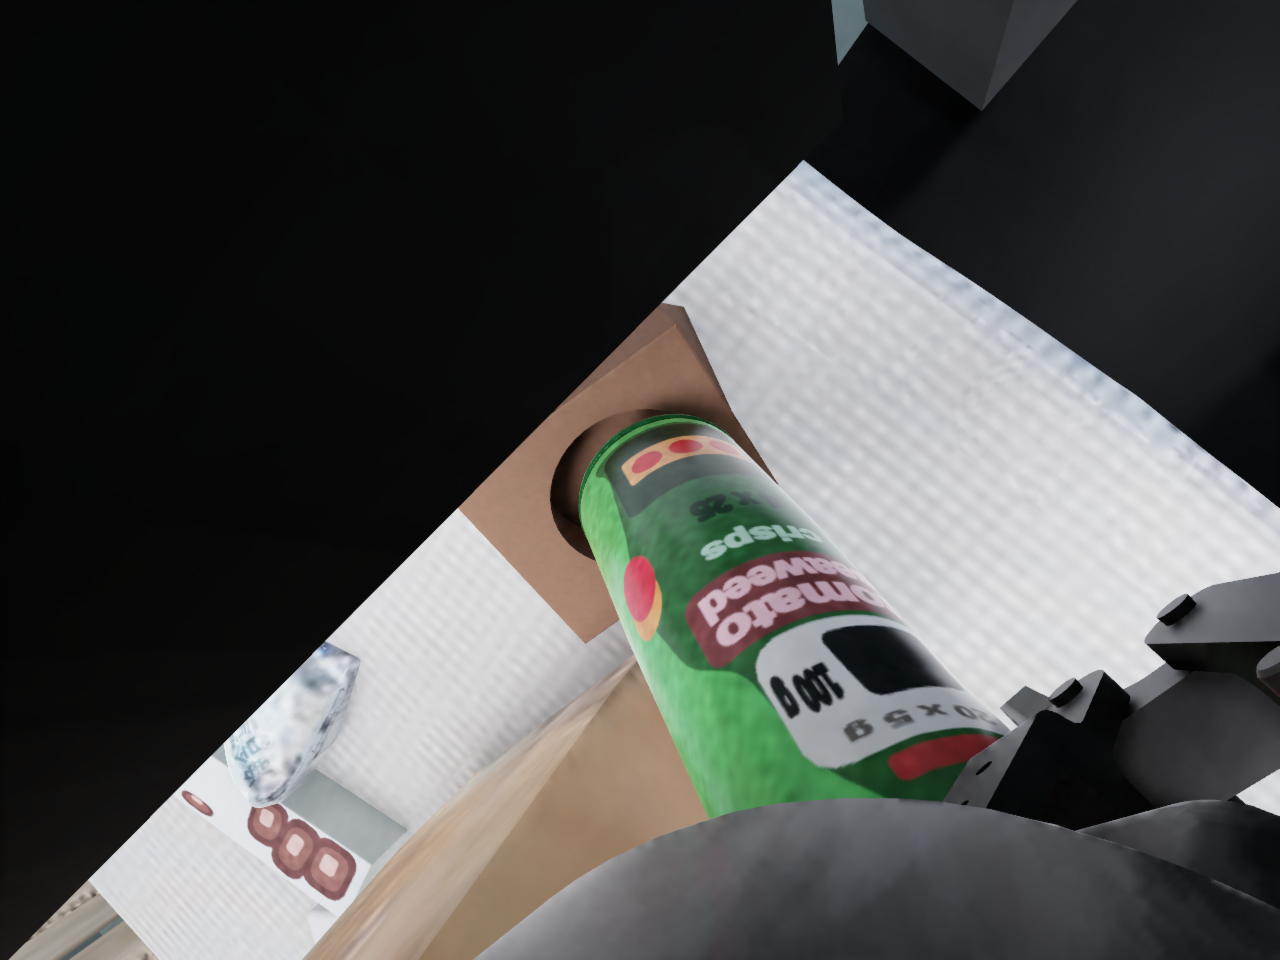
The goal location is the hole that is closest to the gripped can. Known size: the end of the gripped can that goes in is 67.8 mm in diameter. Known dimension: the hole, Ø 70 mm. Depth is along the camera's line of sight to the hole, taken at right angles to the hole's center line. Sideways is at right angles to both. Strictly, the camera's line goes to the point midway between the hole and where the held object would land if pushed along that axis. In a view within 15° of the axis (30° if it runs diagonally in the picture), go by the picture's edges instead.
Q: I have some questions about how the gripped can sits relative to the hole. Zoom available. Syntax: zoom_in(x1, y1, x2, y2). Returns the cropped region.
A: zoom_in(460, 230, 1110, 880)
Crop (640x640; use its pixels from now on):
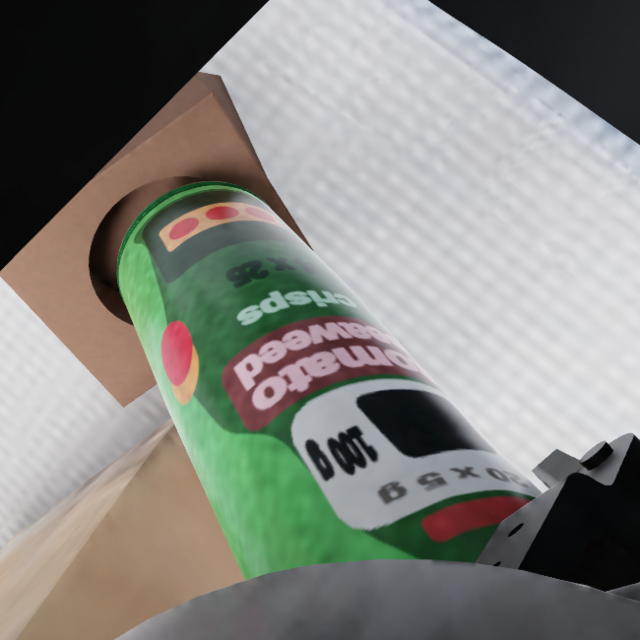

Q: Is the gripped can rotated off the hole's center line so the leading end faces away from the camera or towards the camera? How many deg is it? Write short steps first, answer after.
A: If it were straight, the gripped can would be seen about 30° from end-on
It's seen about 31° from end-on
Its rear end leans 31 - 30 = 1° away from the camera, so its leading end points towards the camera
Answer: towards, 1°

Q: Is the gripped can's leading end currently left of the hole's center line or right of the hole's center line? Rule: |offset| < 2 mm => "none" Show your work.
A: Leading end at (200, 260), hole at (173, 256)
Gap along the axis ≈ 13.4 mm
Pushed straight in, it lands at (191, 246)
Its miss has a component of 20.6 px right
Scale that way ≈ 2.45 px/mm
Offset = 20.6 / 2.45 = 8.4 mm
Answer: right
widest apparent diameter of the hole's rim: 172 px
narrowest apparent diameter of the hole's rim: 147 px
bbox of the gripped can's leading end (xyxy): [116, 180, 280, 333]
